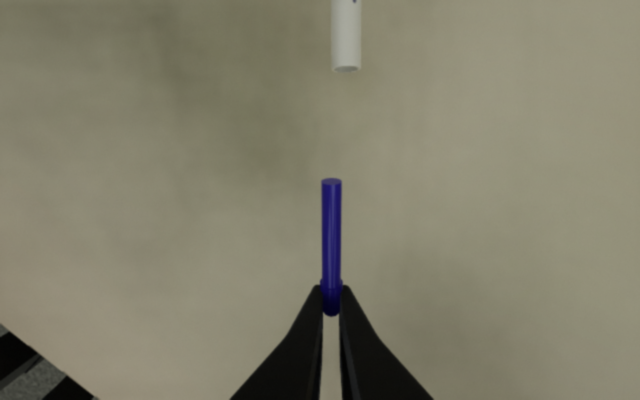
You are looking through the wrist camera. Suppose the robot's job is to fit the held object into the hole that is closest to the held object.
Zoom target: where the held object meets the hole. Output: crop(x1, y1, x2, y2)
crop(110, 0, 420, 310)
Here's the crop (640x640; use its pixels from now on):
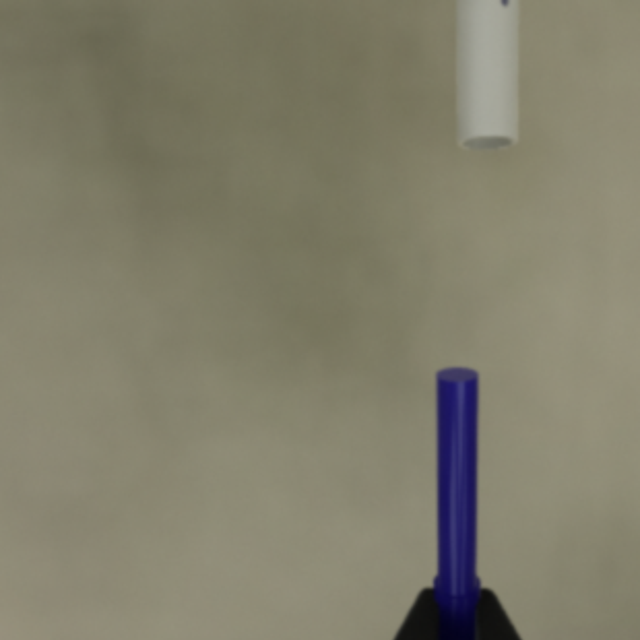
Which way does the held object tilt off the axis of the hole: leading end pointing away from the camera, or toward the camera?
Toward
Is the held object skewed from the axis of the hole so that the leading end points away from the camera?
No
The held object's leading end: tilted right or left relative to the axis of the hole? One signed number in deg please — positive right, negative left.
1
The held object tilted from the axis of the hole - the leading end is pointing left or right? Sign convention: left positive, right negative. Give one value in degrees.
-1
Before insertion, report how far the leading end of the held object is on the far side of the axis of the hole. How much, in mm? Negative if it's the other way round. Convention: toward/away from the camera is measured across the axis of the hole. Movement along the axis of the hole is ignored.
-5.4
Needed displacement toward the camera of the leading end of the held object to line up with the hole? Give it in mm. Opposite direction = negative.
-5.4
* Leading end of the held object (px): (457, 374)
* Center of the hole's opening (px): (487, 143)
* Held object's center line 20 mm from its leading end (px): (457, 496)
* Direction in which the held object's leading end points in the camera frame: [-0.02, -0.92, -0.40]
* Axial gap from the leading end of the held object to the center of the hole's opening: 31.4 mm
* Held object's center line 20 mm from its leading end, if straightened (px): (458, 508)
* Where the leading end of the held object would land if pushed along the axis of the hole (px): (454, 134)
